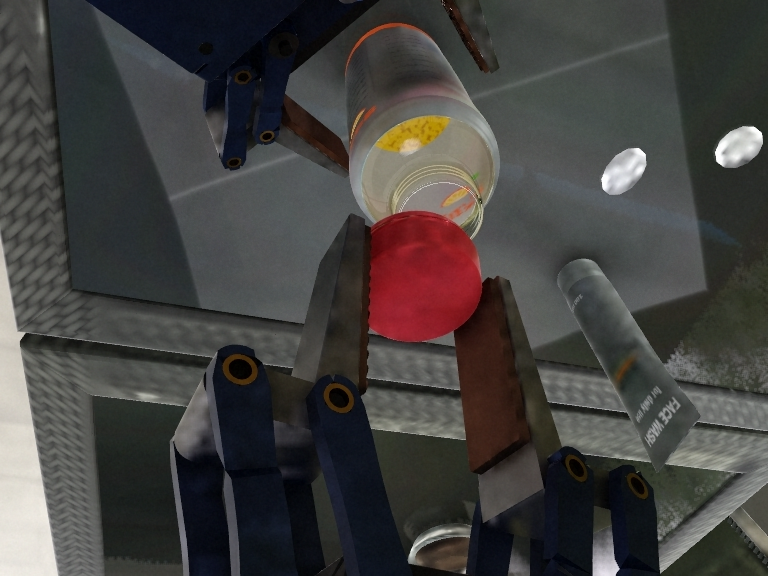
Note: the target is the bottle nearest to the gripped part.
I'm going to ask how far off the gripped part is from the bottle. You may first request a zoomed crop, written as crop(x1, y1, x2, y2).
crop(290, 100, 580, 390)
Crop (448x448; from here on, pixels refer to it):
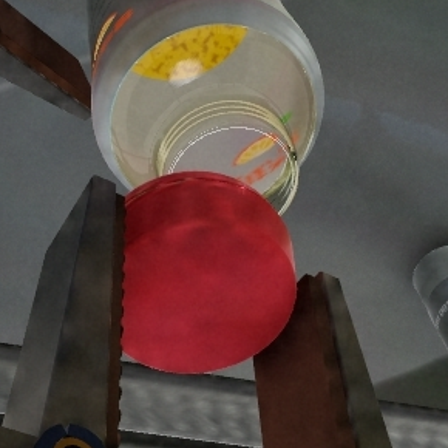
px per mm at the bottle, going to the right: 4.6
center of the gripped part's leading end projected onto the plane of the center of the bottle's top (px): [177, 195]
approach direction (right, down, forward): [-0.08, -0.60, 0.79]
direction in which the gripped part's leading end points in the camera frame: [-0.06, -0.62, 0.78]
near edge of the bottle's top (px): [217, 125]
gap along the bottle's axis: 20.5 mm
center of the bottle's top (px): [231, 185]
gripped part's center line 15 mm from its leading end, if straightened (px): [197, 293]

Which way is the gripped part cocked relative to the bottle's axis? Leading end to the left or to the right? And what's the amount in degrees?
right, 1°
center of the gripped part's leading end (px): [188, 248]
